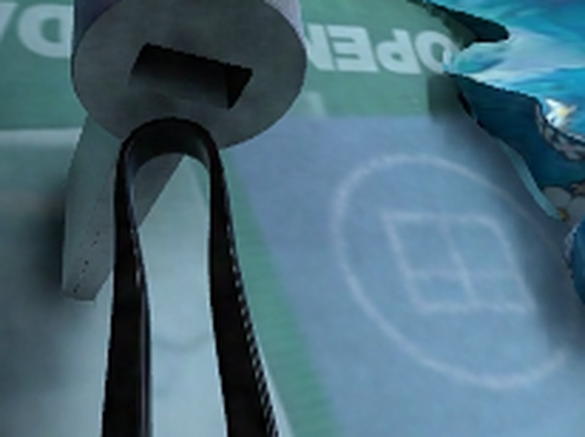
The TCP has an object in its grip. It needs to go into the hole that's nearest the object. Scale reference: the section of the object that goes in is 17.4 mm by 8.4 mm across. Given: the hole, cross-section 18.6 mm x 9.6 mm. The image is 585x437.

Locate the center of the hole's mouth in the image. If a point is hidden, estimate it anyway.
(189, 77)
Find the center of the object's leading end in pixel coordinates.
(166, 132)
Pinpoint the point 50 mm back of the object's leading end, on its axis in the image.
(188, 416)
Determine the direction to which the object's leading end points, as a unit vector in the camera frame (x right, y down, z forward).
[-0.07, -0.85, 0.53]
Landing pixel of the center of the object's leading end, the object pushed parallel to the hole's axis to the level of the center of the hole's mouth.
(166, 119)
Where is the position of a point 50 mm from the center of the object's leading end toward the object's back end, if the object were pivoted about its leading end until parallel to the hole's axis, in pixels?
(177, 410)
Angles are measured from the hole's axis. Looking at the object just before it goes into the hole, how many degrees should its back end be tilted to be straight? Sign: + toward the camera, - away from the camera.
+3°
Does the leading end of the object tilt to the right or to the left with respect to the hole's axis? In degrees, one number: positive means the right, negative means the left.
-2
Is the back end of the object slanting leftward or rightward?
It slants rightward.
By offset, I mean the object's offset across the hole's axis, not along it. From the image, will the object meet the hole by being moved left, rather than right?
No
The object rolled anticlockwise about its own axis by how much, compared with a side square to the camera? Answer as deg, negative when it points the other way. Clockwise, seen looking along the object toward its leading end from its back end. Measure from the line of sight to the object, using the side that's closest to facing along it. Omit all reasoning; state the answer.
3
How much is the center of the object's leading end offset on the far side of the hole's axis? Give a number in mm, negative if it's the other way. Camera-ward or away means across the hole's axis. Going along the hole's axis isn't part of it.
9
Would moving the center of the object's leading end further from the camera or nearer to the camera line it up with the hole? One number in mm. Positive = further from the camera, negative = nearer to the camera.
-9
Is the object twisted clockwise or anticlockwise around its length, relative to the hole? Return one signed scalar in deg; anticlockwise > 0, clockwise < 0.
25
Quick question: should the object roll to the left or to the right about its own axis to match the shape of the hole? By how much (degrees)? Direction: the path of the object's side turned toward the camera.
right, 25 degrees
